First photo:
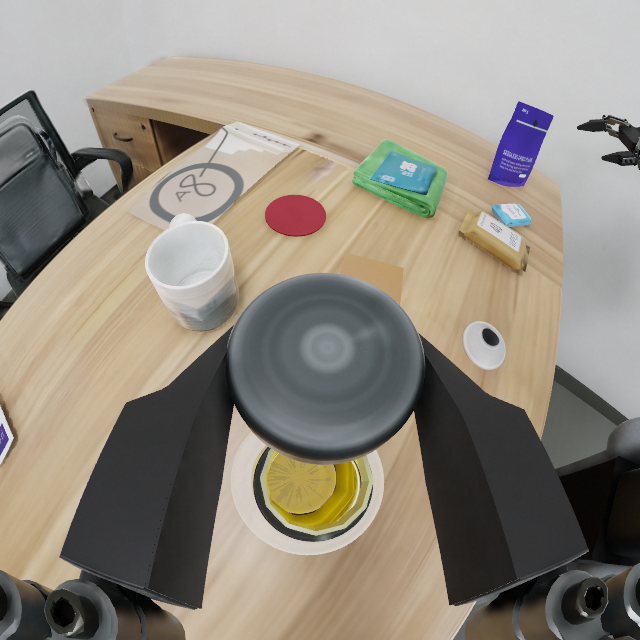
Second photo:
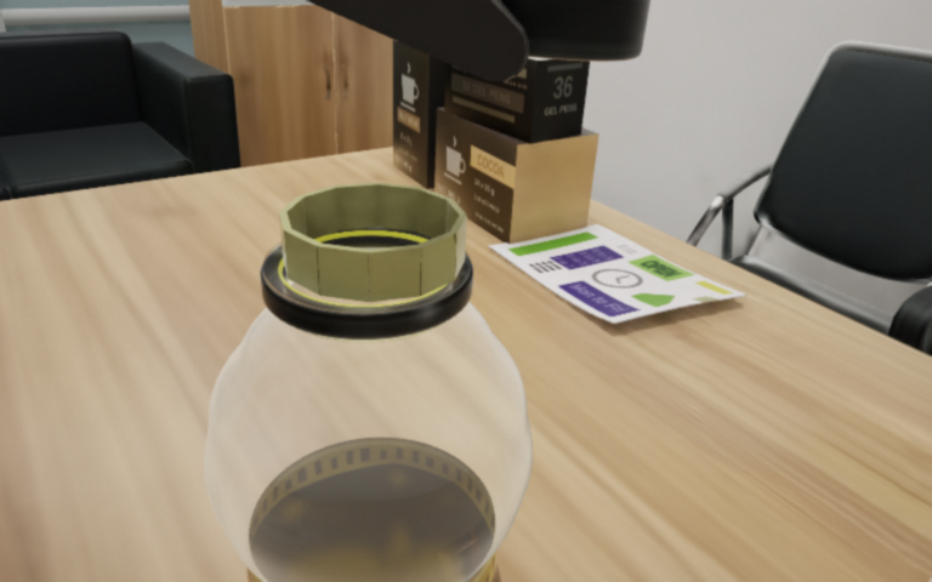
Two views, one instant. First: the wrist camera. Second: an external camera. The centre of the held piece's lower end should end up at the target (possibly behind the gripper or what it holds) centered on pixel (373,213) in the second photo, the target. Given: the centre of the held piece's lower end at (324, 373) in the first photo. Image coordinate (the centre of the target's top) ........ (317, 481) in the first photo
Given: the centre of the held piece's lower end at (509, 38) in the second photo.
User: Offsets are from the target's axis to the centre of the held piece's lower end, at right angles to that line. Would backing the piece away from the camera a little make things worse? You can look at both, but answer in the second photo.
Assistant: No

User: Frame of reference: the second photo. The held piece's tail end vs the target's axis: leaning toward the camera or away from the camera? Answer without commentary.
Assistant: Away

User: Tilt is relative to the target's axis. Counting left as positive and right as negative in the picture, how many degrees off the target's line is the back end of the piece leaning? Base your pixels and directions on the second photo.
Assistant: -4°

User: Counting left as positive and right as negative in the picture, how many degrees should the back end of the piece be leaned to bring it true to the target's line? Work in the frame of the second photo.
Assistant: 4°
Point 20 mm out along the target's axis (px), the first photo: (325, 482)
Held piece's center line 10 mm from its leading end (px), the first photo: (326, 355)
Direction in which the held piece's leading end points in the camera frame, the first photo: [-0.04, 0.51, 0.86]
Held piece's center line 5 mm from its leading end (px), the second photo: (513, 4)
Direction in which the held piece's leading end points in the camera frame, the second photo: [-0.11, 0.90, 0.43]
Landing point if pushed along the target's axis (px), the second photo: (495, 236)
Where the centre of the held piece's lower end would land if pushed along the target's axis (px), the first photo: (312, 406)

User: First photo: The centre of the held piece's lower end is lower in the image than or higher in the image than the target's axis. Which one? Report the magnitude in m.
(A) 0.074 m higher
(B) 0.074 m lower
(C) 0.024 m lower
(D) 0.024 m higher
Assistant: D

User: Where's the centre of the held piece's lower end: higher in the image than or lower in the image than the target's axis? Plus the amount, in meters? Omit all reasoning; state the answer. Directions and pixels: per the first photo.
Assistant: Higher, 0.024 m
